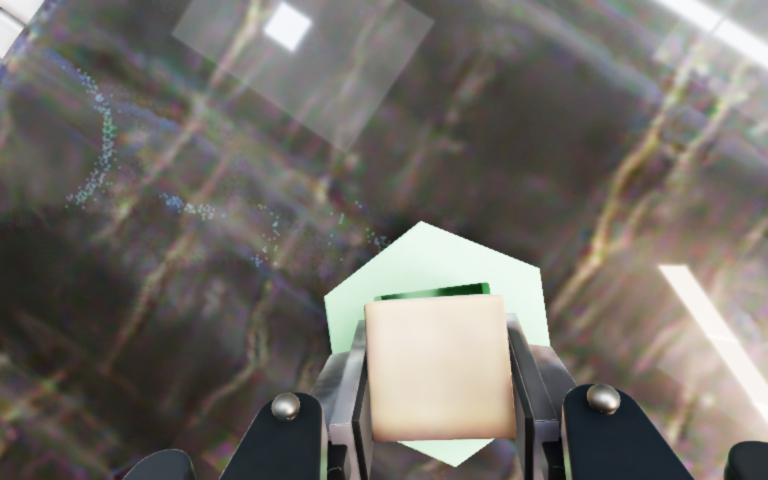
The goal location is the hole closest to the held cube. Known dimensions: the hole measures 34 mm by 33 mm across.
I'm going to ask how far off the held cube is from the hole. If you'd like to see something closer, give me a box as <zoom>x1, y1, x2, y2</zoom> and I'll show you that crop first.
<zoom>300, 230, 530, 460</zoom>
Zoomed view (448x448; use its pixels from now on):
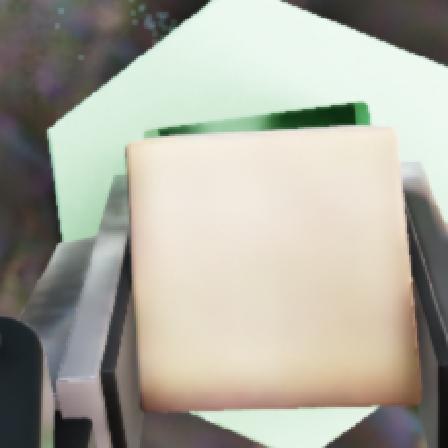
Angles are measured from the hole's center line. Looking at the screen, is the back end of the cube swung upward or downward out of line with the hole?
upward
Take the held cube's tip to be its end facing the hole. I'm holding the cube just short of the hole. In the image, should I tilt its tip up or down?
Up
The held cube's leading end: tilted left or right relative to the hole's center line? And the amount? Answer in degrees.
Right, 2°
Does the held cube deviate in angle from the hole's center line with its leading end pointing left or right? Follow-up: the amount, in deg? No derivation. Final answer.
Right, 2°
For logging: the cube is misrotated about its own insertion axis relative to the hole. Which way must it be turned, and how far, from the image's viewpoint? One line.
counterclockwise 4 degrees
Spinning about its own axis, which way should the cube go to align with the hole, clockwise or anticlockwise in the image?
It should go anticlockwise.
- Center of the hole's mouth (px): (269, 224)
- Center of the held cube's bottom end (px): (268, 231)
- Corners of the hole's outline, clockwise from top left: (142, 130), (367, 100), (398, 320), (172, 344)
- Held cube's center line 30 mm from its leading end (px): (268, 264)
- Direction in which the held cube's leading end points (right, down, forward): [0.12, 0.11, 0.99]
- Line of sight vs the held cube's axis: 7°
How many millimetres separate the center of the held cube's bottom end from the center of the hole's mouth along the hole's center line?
Hard to tell from nearly end-on: roughly 0 to 5 mm. A side view would help.
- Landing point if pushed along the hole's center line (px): (267, 226)
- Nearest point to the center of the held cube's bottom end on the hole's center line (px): (269, 229)
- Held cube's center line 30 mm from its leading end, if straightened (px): (276, 301)
